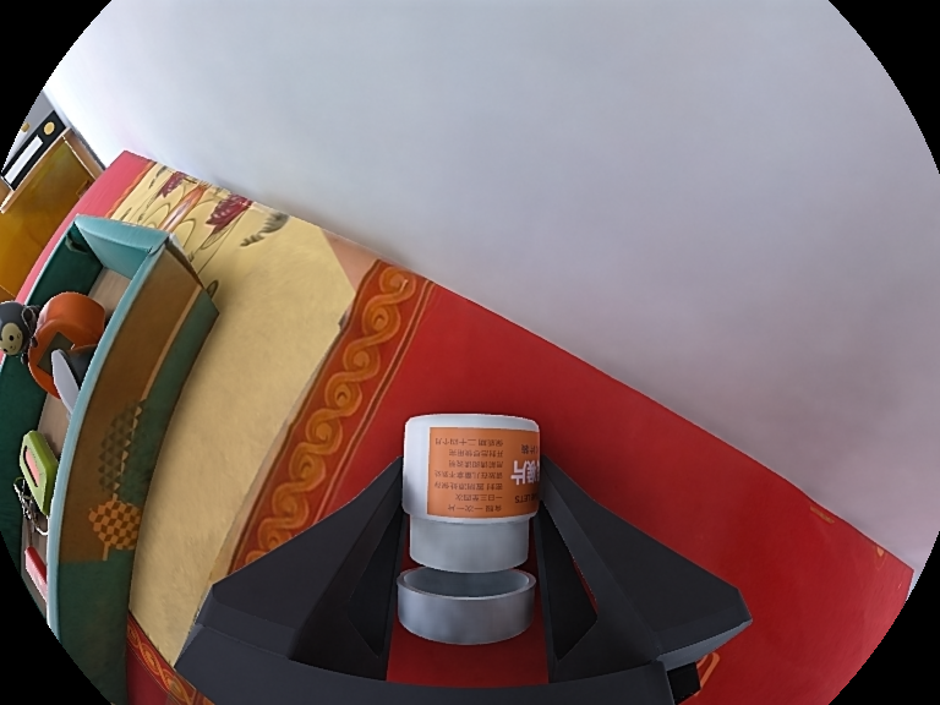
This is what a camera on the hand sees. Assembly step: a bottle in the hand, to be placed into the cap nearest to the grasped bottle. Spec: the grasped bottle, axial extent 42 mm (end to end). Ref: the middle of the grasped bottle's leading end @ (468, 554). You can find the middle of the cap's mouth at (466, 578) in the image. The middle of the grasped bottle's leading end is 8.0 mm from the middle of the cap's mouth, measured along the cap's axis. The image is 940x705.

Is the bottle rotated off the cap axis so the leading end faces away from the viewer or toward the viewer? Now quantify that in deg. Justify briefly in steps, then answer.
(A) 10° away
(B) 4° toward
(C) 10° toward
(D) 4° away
If it were straight, the bottle would be seen about 78° from end-on
It's seen about 74° from end-on
Its rear end leans 78 - 74 = 4° toward the viewer, so its leading end points away from the viewer
Answer: D

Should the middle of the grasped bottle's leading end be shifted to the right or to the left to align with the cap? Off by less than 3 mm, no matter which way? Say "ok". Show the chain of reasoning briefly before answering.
Leading end at (468, 554), cap at (466, 578)
Gap along the axis ≈ 8.0 mm
Pushed straight in, it lands at (468, 578)
Its miss has a component of 1.9 px to the right
Scale that way ≈ 3.29 px/mm
Offset = 1.9 / 3.29 = 0.6 mm
Answer: ok

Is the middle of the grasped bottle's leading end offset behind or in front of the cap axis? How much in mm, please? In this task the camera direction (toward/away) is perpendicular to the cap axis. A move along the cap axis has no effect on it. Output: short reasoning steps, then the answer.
Leading end at (468, 554), cap at (466, 578)
Gap along the axis ≈ 8.0 mm
Pushed straight in, it lands at (468, 578)
Its miss has a component of 0.4 px away from the viewer
Scale that way ≈ 0.82 px/mm
Offset = 0.4 / 0.82 = 0.5 mm
Answer: Behind, 0.5 mm

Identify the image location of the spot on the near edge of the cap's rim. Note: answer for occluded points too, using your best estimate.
(465, 597)

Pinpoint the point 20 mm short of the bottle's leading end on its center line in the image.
(470, 492)

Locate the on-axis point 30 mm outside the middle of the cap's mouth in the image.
(468, 485)

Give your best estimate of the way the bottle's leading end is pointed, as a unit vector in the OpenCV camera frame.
[-0.03, 0.95, -0.30]
